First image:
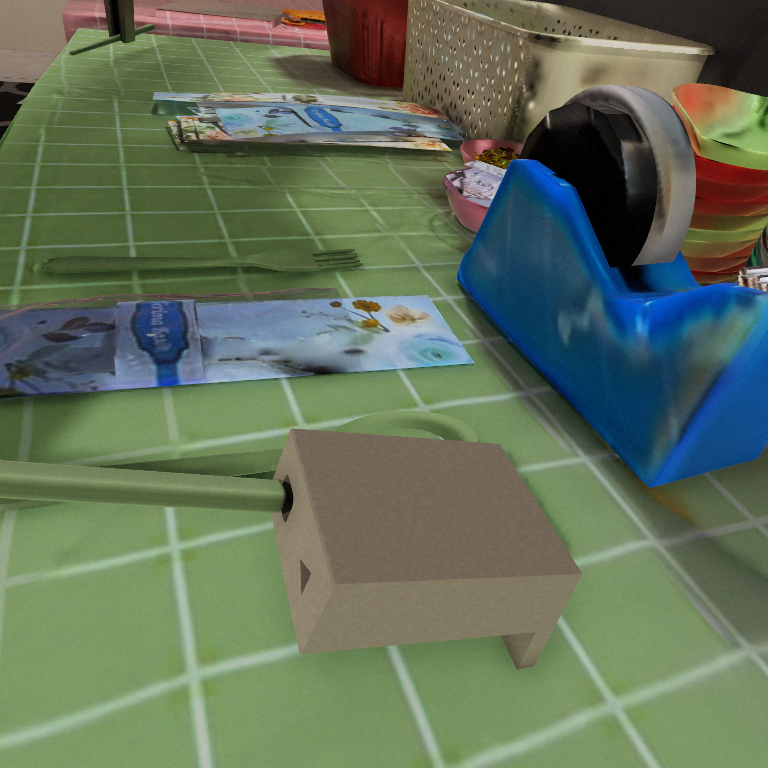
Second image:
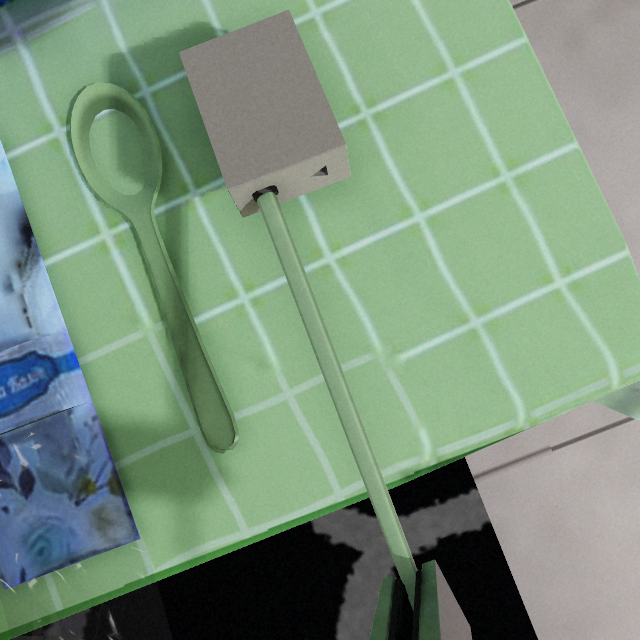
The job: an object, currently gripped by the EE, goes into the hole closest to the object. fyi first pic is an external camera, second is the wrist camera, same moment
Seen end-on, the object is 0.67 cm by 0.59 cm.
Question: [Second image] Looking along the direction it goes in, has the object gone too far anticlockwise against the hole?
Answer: Yes

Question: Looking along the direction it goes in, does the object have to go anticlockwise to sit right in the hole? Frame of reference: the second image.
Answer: No

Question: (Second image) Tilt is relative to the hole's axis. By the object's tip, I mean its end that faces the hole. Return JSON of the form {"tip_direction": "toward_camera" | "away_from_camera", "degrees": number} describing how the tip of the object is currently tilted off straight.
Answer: {"tip_direction": "away_from_camera", "degrees": 4}

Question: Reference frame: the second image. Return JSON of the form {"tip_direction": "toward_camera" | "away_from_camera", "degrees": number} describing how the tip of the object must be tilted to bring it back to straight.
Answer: {"tip_direction": "toward_camera", "degrees": 4}

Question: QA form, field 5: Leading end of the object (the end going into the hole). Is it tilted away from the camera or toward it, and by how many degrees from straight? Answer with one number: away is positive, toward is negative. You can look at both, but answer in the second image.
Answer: 4°
